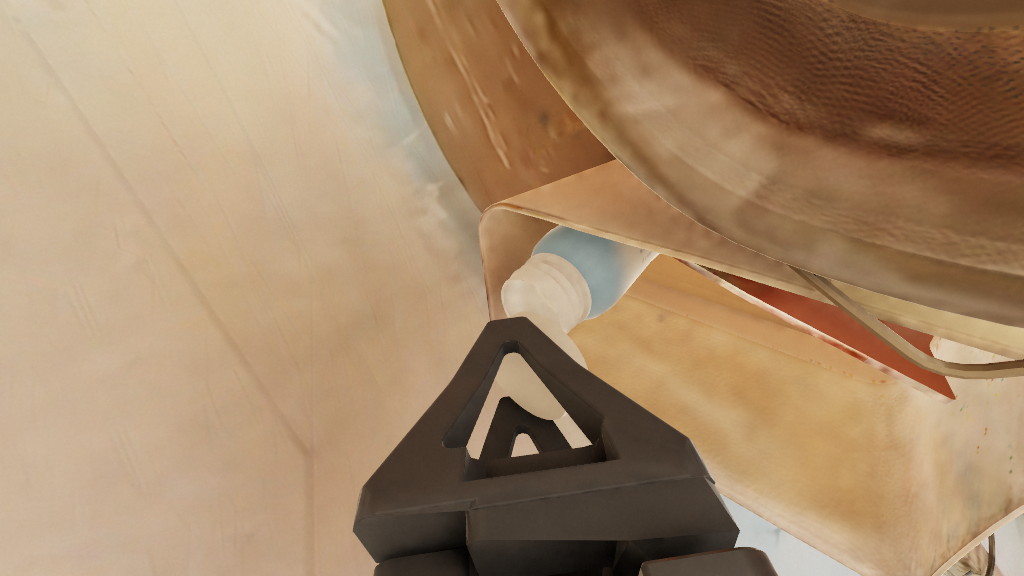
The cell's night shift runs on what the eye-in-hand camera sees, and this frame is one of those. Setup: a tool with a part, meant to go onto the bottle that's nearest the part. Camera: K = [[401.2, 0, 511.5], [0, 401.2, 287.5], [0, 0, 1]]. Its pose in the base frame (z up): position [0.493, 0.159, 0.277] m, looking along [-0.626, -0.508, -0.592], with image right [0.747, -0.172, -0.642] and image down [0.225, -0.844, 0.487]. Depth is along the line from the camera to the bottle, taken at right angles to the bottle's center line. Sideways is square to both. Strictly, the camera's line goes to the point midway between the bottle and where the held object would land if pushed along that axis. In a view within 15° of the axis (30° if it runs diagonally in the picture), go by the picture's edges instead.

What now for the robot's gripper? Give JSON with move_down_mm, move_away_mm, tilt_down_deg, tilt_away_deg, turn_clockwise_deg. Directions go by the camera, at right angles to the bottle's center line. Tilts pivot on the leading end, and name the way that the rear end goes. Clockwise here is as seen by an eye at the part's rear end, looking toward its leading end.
{"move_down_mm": -17.6, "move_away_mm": 11.1, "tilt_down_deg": 1, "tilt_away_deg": -2, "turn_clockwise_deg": 0}

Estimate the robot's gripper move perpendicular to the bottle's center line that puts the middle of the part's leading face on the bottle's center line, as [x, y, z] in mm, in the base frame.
[-20.5, 3.6, 0.0]

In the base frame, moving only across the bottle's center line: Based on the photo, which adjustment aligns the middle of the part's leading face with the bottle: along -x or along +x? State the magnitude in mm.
20 mm -x

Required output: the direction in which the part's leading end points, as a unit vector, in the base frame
[0.03, 0.01, -1.00]

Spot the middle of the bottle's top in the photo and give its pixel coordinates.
x=529, y=312

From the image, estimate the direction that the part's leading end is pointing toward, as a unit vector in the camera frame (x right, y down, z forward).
[0.66, -0.49, 0.57]

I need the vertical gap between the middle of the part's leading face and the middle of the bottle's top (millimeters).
17

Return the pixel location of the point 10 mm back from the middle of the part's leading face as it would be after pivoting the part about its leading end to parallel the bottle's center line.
x=529, y=371

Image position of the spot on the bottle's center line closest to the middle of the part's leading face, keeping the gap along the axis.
x=504, y=333

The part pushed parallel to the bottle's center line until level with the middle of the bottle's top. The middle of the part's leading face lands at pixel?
x=568, y=331
